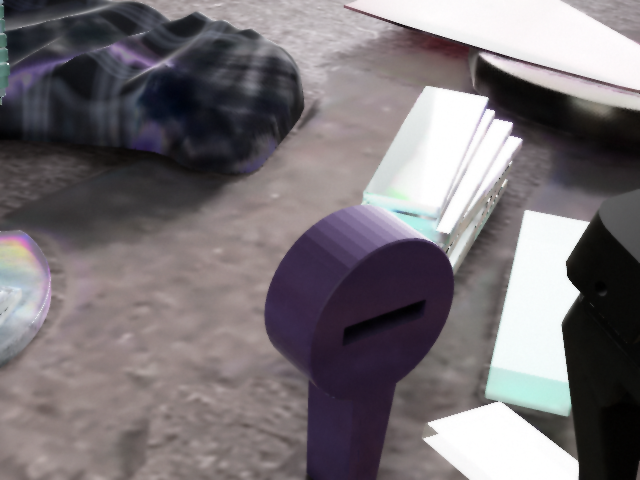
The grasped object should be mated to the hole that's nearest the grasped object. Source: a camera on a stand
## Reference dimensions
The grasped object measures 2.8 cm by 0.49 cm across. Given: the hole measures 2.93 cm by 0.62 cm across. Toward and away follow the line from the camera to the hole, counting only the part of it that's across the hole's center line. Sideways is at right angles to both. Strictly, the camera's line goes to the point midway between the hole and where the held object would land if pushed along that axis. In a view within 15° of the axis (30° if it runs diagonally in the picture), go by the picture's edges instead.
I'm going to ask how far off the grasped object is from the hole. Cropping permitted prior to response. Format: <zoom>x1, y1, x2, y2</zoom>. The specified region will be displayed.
<zoom>240, 140, 580, 480</zoom>
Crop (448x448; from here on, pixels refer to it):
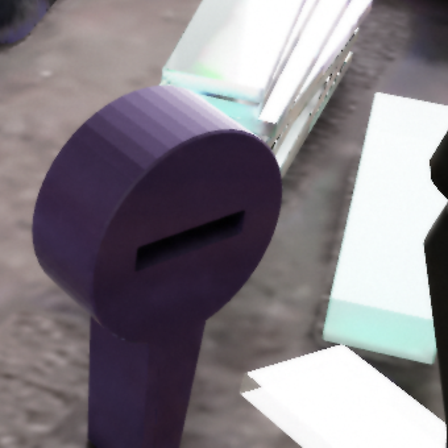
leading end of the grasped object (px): (291, 367)
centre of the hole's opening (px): (191, 240)
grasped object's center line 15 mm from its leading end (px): (343, 409)
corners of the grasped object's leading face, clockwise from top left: (242, 372), (342, 342), (336, 362), (237, 393)
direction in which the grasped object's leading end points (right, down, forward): [-0.59, -0.44, 0.67]
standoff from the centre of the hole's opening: 34.3 mm
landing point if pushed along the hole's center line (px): (184, 278)
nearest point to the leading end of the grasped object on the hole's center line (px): (300, 327)
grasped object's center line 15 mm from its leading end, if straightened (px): (343, 410)

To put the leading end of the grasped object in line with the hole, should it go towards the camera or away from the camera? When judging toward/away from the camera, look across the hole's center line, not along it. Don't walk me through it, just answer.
towards

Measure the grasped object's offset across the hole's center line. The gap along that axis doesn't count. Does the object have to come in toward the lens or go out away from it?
in

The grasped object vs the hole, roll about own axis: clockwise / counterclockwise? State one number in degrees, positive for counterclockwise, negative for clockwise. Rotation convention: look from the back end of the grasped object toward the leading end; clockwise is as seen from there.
-8
